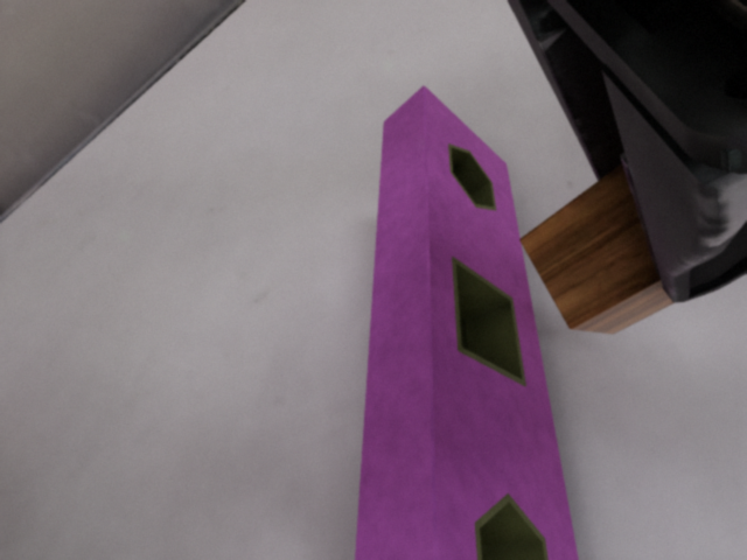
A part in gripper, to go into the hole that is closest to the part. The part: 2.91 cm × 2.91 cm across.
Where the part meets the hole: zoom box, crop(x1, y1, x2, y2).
crop(390, 150, 710, 470)
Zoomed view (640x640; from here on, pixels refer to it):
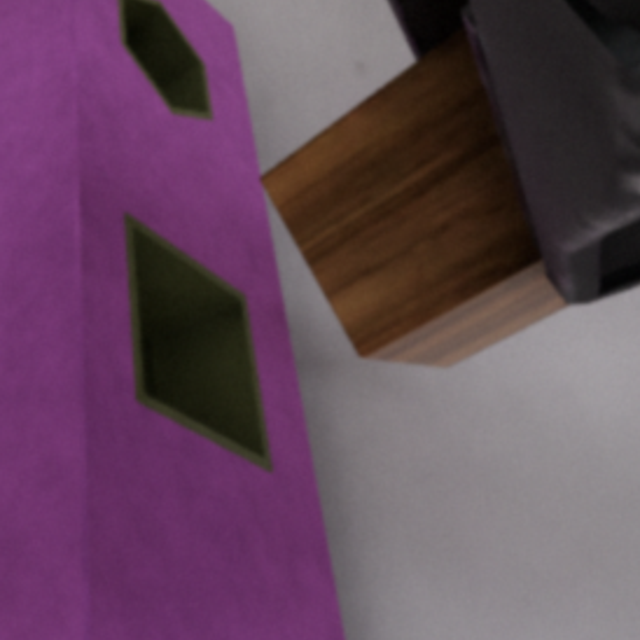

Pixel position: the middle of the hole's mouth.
[198, 341]

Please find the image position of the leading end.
[353, 275]

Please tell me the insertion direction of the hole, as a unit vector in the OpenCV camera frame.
[-0.67, 0.40, 0.62]

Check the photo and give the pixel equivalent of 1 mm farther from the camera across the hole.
2.9

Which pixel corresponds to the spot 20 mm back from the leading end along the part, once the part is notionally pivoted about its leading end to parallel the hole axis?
[497, 215]

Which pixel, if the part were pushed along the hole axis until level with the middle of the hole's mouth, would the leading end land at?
[199, 340]

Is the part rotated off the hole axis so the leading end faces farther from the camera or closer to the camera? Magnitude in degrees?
closer, 1 degree

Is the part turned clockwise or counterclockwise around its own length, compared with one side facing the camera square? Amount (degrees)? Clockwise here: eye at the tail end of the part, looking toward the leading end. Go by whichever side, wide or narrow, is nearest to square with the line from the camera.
clockwise, 19 degrees

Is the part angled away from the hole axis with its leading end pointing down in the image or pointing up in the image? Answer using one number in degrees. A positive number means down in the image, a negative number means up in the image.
+9

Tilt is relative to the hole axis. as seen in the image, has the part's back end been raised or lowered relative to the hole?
it's been raised.

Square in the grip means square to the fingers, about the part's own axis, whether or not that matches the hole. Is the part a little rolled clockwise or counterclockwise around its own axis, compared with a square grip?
counterclockwise

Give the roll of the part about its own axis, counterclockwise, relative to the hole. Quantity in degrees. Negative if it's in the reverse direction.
+19

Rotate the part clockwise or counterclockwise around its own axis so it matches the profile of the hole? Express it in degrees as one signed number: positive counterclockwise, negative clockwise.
-19
